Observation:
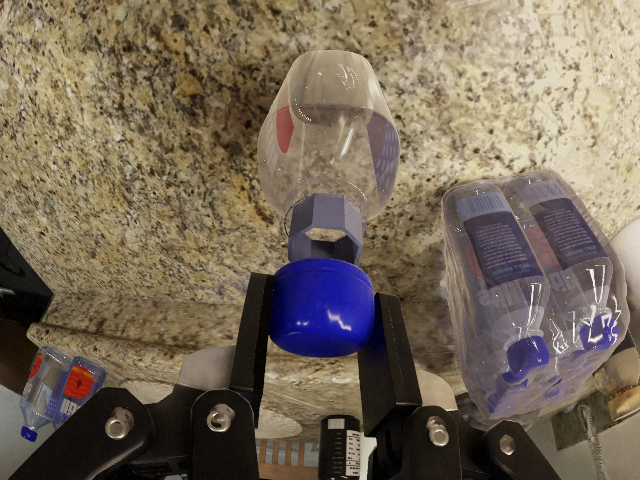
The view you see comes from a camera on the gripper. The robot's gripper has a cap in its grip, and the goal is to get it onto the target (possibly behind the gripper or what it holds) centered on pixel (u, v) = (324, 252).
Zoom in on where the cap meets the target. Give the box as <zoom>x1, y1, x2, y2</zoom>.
<zoom>250, 180, 430, 360</zoom>
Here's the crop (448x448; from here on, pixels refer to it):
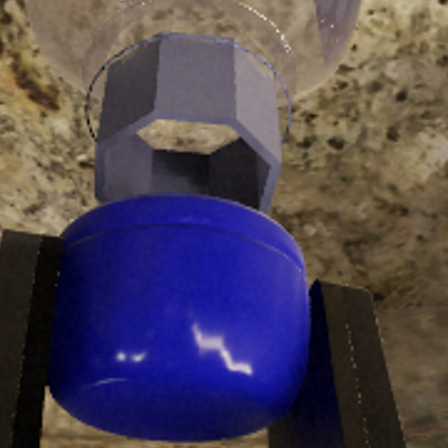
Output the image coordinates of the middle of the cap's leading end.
(178, 257)
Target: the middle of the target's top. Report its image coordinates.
(184, 181)
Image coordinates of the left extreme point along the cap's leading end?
(55, 250)
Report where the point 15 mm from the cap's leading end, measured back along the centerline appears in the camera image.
(172, 369)
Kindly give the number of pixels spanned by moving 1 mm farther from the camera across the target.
5.0
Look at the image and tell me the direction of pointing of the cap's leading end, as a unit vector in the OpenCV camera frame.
[0.05, -0.80, 0.60]
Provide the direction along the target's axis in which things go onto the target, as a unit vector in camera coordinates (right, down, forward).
[0.05, -0.70, 0.71]
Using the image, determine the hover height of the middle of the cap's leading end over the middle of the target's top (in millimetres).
13.1
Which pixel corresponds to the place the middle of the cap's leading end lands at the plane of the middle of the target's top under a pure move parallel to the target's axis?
(182, 180)
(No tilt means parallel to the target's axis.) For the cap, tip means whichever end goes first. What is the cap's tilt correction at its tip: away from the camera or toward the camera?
The tip needs 8.1° away from the camera.
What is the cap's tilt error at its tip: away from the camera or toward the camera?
The tip is off by 8.1° toward the camera.
